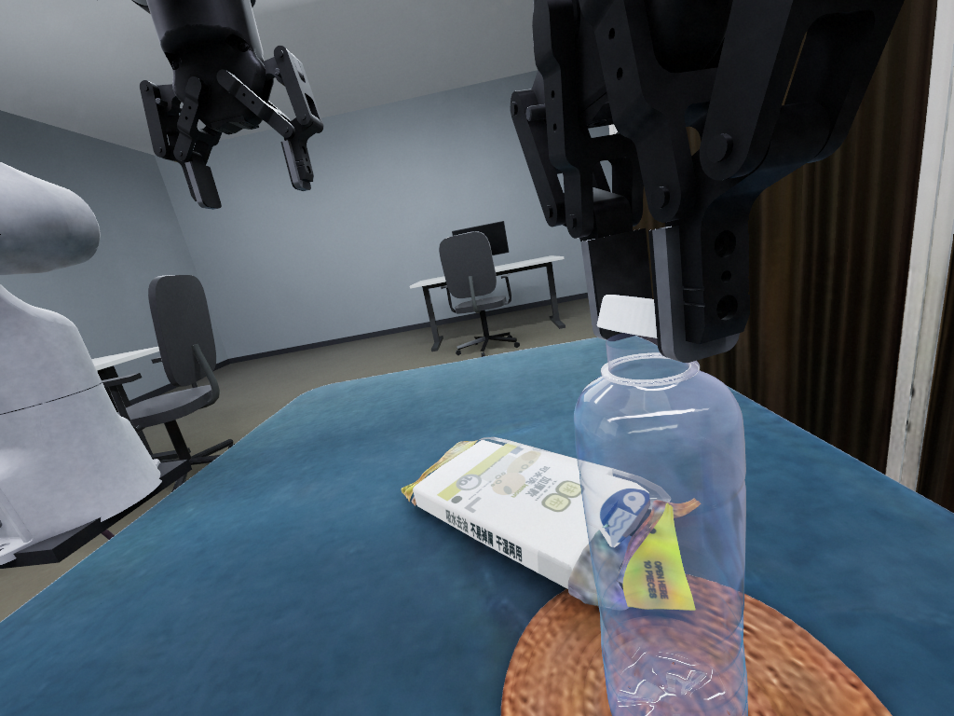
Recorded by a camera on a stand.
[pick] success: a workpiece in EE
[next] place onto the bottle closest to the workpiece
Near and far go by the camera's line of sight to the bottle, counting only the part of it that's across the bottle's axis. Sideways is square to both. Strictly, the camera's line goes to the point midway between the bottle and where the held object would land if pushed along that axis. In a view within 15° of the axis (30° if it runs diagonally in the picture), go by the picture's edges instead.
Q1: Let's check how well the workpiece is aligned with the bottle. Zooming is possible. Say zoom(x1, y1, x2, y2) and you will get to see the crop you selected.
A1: zoom(570, 240, 740, 410)
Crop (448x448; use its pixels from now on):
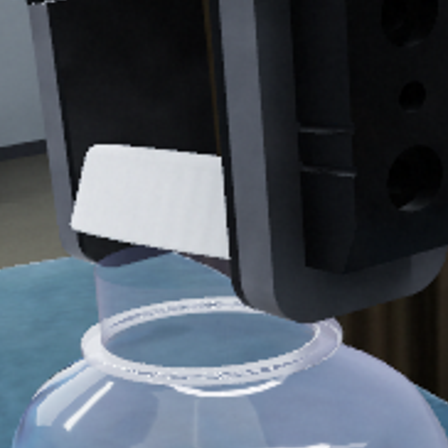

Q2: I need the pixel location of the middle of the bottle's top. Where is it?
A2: (205, 332)

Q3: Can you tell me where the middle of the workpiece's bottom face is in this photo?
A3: (199, 246)

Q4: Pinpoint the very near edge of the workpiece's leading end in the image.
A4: (208, 255)

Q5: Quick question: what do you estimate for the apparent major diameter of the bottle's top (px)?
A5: 263 px

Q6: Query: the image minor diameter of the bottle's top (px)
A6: 78 px

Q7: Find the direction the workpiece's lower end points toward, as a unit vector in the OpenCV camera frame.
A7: [-0.13, 0.98, 0.18]

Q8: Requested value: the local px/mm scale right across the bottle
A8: 8.5

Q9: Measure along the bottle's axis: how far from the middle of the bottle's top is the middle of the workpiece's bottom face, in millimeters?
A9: 12 mm

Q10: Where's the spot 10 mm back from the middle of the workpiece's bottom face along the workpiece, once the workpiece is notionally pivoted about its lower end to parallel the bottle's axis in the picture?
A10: (193, 168)

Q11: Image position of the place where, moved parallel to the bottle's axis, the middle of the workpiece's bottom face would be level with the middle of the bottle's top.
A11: (206, 332)

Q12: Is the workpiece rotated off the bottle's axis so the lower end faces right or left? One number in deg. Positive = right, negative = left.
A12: -15

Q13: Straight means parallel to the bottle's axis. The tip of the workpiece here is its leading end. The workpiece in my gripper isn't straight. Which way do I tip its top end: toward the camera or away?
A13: Toward the camera.

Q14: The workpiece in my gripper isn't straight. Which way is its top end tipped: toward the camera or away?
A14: Away from the camera.
